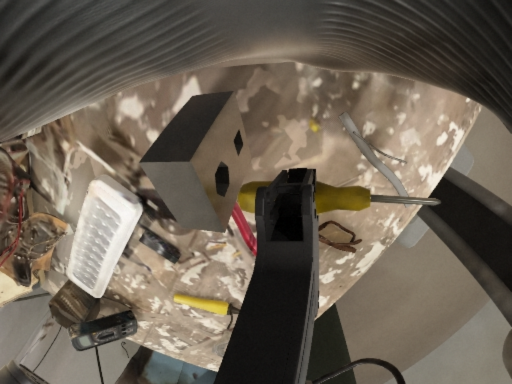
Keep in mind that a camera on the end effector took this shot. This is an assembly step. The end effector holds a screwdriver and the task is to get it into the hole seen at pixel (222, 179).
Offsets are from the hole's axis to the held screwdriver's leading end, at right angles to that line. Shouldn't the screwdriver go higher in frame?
Yes

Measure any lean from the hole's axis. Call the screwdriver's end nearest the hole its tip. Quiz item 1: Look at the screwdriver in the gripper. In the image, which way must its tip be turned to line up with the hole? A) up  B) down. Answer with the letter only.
A

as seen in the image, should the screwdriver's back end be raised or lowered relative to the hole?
it should be lowered.

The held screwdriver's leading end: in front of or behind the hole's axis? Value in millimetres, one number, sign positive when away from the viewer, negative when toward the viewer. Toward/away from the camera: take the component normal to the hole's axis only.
12.4

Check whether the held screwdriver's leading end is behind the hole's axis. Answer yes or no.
Yes

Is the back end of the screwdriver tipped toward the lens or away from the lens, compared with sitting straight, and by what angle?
Toward the lens, 4°

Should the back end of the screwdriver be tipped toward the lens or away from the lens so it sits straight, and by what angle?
Away from the lens, 4°

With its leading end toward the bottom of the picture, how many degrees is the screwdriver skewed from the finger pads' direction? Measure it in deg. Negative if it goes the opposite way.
0

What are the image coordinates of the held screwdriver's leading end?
(240,198)

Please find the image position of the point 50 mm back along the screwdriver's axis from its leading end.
(303,198)

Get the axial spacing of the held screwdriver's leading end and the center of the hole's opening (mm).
10.3 mm

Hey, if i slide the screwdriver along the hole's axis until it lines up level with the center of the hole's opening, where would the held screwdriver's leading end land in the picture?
(228,197)

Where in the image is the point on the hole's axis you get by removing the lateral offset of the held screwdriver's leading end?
(235,179)
